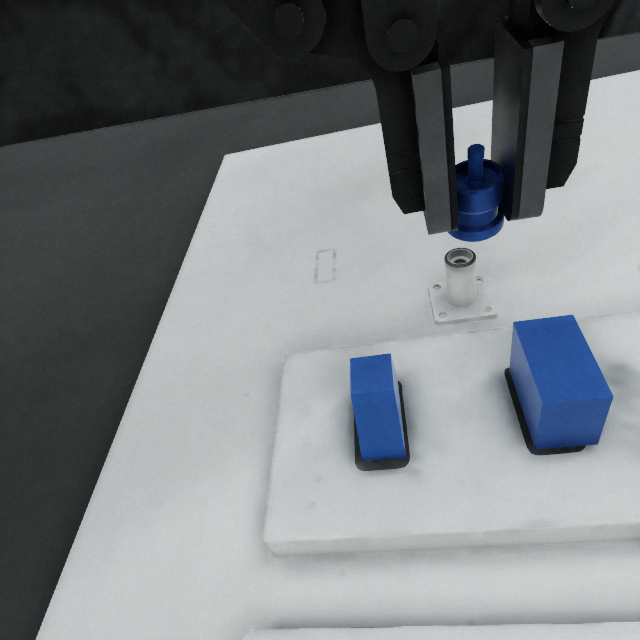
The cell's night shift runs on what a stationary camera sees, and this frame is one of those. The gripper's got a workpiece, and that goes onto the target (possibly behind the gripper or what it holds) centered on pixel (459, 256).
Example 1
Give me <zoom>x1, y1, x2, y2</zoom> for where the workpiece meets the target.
<zoom>370, 100, 610, 340</zoom>
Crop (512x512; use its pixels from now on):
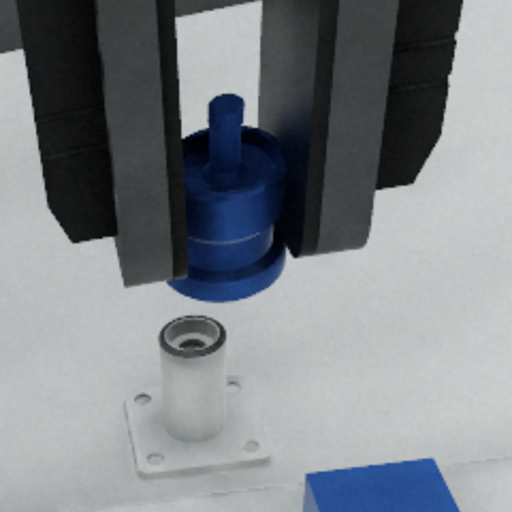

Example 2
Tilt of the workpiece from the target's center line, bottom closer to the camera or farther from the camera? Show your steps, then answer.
If it were straight, the workpiece would be seen about 56° from end-on
It's seen about 48° from end-on
Its top leans 56 - 48 = 8° closer to the camera, so its bottom points farther from the camera
Answer: farther

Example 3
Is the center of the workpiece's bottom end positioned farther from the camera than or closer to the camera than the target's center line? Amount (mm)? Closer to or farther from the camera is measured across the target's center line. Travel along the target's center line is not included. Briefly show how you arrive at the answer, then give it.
Bottom at x=221, y=263, target at x=191, y=333
Gap along the axis ≈ 11.0 mm
Pushed straight on, it lands at x=221, y=336
Its miss has a component of 4.6 px closer to the camera
Scale that way ≈ 4.87 px/mm
Offset = 4.6 / 4.87 = 0.9 mm
Answer: 0.9 mm closer

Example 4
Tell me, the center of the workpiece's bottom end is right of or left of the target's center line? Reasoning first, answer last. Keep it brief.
Bottom at x=221, y=263, target at x=191, y=333
Gap along the axis ≈ 11.0 mm
Pushed straight on, it lands at x=221, y=336
Its miss has a component of 30.0 px right
Scale that way ≈ 8.2 px/mm
Offset = 30.0 / 8.2 = 3.7 mm
Answer: right

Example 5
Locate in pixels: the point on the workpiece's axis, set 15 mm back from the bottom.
x=224, y=159

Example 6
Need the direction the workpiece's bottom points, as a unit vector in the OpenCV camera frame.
[0.22, 0.61, 0.76]

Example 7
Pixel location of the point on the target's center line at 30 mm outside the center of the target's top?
x=185, y=114

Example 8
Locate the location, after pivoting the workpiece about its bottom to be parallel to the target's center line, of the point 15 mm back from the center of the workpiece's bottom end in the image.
x=221, y=149

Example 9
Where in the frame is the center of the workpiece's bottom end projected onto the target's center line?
x=189, y=261
